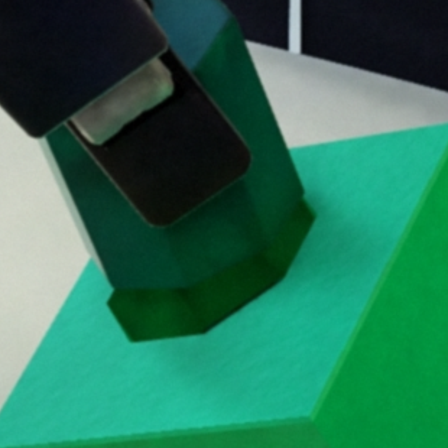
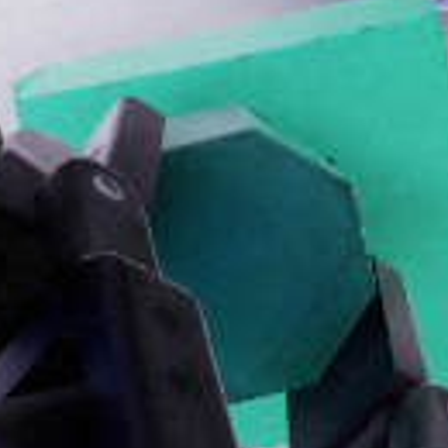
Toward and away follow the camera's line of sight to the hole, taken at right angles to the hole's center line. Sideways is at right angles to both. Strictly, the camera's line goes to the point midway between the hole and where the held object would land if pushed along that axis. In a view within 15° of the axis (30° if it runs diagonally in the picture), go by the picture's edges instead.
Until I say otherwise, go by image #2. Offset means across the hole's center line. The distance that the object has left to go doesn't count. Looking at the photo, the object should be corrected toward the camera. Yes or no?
No

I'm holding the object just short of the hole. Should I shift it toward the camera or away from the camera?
I should shift it away from the camera.

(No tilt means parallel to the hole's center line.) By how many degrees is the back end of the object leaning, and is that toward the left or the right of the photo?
6°, toward the right.

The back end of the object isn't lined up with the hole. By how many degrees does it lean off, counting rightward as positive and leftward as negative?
+6°

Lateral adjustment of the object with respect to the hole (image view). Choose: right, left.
Right

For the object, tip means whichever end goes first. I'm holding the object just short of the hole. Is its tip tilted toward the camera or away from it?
Away from the camera.

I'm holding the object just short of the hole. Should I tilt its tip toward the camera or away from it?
Toward the camera.
